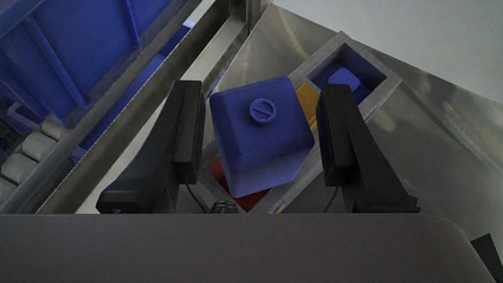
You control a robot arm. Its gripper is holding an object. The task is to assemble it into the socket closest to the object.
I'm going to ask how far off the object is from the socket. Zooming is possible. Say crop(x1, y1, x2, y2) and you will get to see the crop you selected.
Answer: crop(140, 50, 350, 260)
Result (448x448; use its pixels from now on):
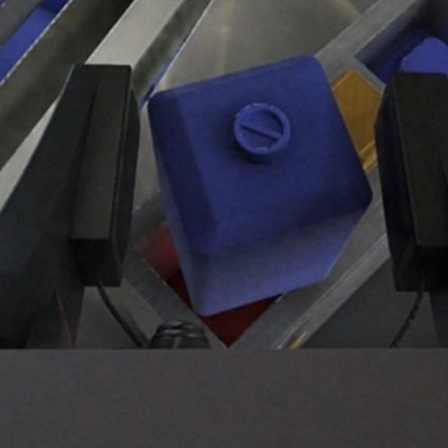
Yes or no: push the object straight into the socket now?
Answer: No. Roll the object 26° anticlockwise, as seen from its back end. Move the object 3.7 mm to the left and 1.9 mm toward the viewer. Then push it straight in.
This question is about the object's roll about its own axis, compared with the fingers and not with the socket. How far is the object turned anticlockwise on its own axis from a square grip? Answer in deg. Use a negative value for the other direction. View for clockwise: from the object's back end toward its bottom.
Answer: 18
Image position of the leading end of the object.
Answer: x=244, y=236
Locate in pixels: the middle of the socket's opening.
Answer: x=231, y=249
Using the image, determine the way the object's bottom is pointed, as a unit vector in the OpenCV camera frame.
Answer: [-0.04, 0.36, 0.93]
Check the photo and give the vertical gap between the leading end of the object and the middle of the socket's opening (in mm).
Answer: 9.9 mm
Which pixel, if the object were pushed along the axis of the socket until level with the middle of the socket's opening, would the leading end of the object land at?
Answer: x=243, y=245
